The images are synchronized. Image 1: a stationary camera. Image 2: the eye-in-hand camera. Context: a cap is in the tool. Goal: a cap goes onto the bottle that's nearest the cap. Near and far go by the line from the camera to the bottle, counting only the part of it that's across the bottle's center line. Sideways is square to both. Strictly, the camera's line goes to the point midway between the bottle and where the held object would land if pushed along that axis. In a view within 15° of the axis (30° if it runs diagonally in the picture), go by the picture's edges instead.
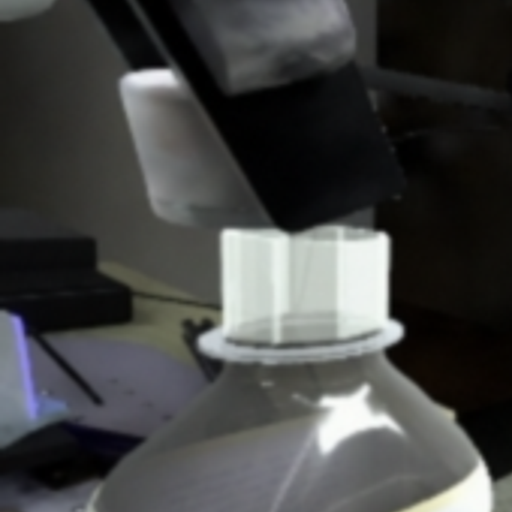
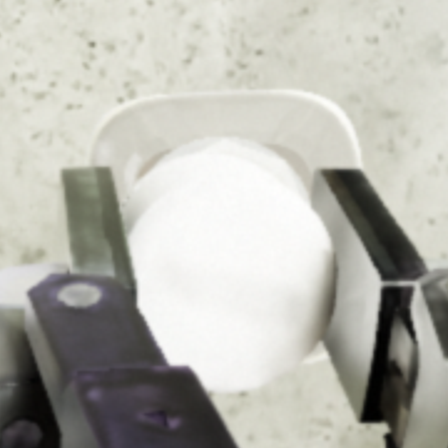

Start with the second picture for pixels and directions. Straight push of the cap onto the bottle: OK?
Not yet. Swing the cap's top 8° to the left and 10° toward the top of the picture, pivoting on its bottom. Shift the cap 3.3 mm to the right and 4.8 mm toward the top of the picture. Then guide it straight on.
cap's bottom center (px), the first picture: (273, 204)
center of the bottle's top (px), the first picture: (312, 232)
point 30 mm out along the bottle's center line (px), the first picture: (312, 74)
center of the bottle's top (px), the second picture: (228, 223)
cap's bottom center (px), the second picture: (207, 254)
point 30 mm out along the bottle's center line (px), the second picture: (231, 218)
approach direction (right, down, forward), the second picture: [0.16, 0.16, 0.97]
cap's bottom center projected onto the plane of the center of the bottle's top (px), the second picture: (207, 254)
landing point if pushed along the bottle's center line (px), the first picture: (273, 229)
